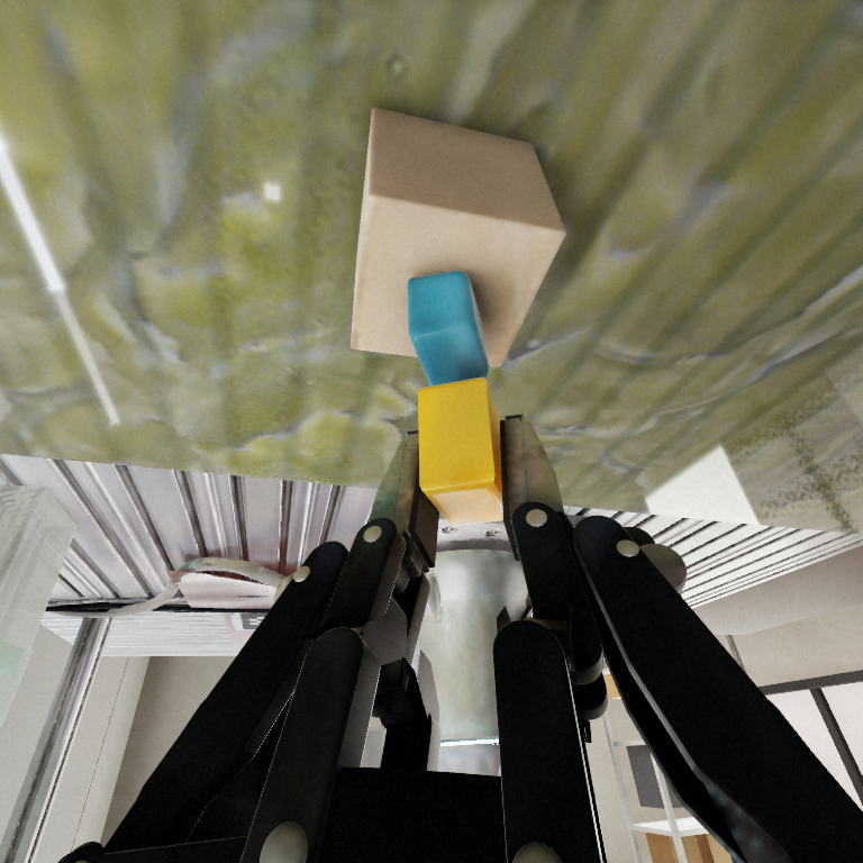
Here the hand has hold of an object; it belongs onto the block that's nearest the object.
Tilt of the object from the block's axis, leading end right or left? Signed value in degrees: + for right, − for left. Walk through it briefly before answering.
Leading end at (462, 408)
30 mm back along its center line: (469, 503)
If it were straight, that would be at (473, 497)
The difference has a component of 4.2 px left
At about 3.71 px/mm, that's 4.2 / 3.71 = 1.1 mm
Its rear end leans asin(1.1 / 30) = 2° that way, so its leading end points right
Answer: 2
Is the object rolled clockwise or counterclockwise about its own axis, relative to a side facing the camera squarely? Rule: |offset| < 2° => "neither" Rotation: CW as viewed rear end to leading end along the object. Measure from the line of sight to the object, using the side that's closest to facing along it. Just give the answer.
Counterclockwise
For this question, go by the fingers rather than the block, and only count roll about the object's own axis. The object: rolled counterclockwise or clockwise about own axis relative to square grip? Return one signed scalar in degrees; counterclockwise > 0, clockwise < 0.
0
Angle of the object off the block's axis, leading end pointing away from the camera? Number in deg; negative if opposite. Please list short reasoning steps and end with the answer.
Leading end at (462, 408)
30 mm back along its center line: (469, 503)
If it were straight, that would be at (473, 497)
The difference has a component of 6.2 px farther from the camera
At about 1.65 px/mm, that's 6.2 / 1.65 = 3.8 mm
Its rear end leans asin(3.8 / 30) = 7° that way, so its leading end points closer to the camera
Answer: -7
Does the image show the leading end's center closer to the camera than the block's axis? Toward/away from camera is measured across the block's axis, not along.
No
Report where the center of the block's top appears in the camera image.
(453, 366)
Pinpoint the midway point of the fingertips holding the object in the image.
(469, 440)
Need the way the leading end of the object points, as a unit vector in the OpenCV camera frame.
[-0.03, -0.89, 0.46]
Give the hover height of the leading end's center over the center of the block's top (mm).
13.1
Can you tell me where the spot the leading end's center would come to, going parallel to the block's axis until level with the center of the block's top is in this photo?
(459, 376)
